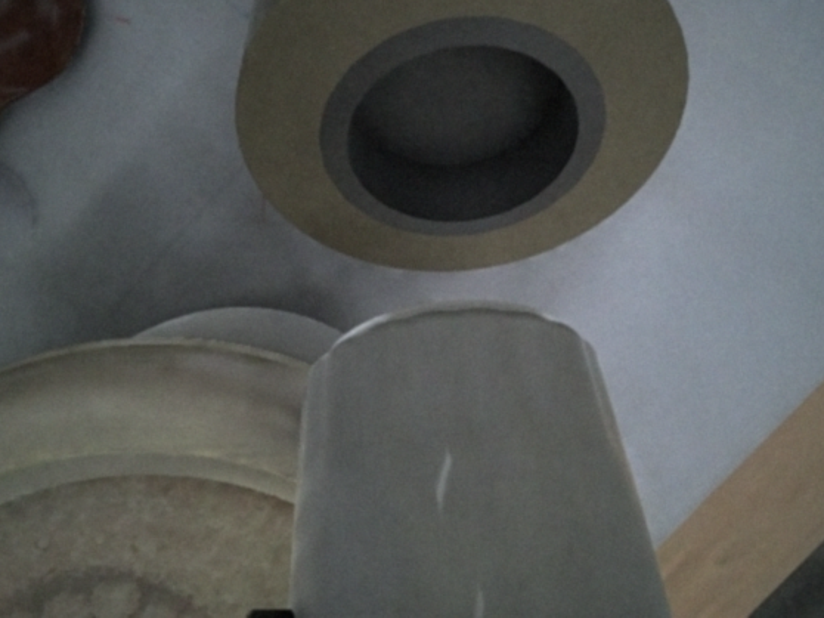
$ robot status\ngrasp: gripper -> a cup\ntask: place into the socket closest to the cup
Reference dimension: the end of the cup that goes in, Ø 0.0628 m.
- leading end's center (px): (450, 365)
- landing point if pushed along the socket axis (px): (429, 152)
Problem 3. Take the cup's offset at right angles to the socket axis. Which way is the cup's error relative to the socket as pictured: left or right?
Left
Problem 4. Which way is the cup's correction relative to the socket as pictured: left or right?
Right
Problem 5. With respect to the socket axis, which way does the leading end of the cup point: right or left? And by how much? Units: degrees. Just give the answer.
0°
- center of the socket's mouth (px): (463, 147)
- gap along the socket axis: 67.1 mm
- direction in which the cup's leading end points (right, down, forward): [-0.08, -0.81, 0.58]
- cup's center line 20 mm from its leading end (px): (459, 456)
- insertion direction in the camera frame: [-0.07, -0.81, 0.59]
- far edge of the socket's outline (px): (469, 221)
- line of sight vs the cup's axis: 65°
